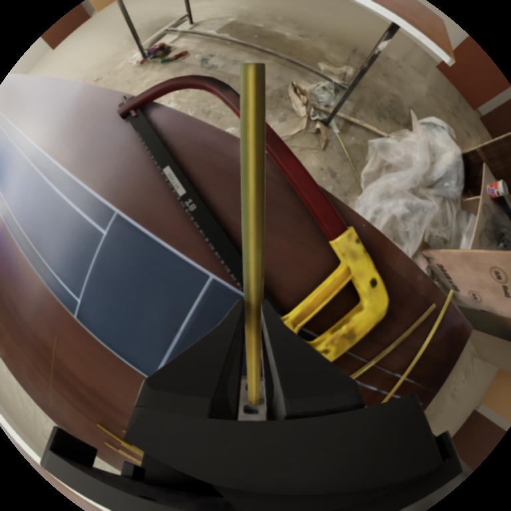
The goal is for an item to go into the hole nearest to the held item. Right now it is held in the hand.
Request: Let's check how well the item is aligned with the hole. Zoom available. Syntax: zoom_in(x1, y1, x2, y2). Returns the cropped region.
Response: zoom_in(190, 350, 290, 450)
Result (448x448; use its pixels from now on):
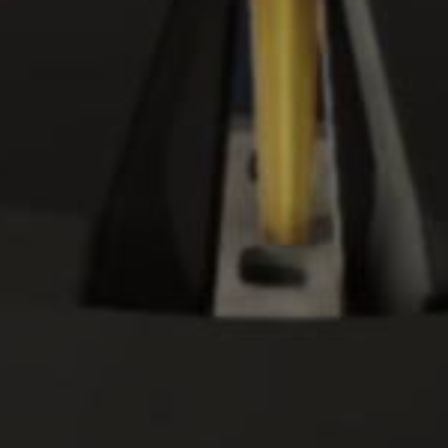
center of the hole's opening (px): (275, 266)
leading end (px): (284, 235)
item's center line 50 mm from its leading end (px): (283, 123)
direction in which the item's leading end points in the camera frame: [0.00, 0.90, 0.44]
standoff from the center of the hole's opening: 2.1 mm
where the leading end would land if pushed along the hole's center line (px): (283, 239)
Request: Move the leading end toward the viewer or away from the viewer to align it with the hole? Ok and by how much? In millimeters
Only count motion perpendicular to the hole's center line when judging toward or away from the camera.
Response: toward, 7.3 mm
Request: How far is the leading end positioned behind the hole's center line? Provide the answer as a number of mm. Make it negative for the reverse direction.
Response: 7.3
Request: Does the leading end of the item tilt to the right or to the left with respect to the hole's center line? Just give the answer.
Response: right
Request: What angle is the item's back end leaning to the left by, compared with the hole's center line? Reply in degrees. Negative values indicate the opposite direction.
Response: 6
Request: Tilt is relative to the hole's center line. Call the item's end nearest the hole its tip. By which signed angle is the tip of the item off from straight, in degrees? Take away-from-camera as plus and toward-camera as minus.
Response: +3°
